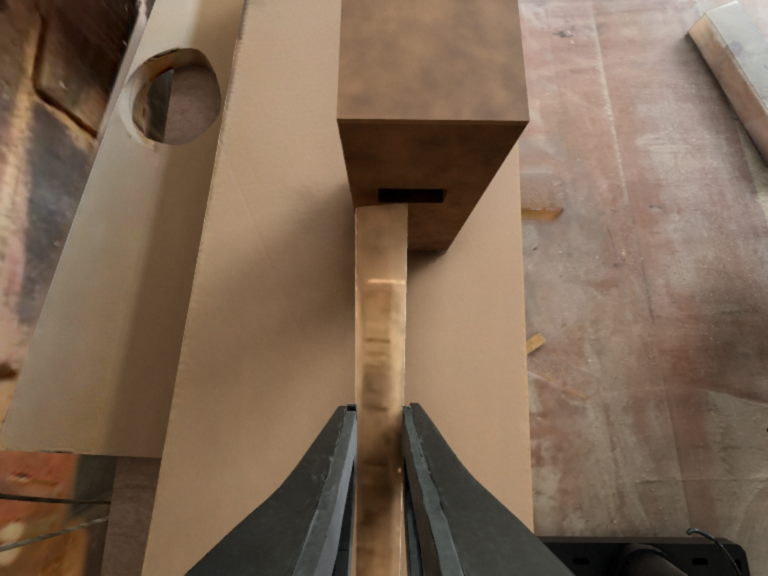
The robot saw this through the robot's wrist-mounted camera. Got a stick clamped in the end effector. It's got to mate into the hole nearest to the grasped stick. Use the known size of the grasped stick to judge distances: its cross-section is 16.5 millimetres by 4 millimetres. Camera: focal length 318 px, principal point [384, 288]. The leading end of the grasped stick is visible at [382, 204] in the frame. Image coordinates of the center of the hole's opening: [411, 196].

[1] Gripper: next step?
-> Tilt the stick's back end 6 deg to the near side, pivoting on its leading end. Move the stick 9.1 mm right. Then guide it straight in.
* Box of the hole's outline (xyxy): [377, 188, 448, 203]
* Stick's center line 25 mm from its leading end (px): [383, 282]
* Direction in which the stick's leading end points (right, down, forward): [-0.01, -1.00, 0.10]
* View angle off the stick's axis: 70 deg
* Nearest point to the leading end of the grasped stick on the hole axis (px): [411, 202]
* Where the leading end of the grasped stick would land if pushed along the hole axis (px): [382, 198]
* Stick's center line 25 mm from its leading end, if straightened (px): [382, 281]
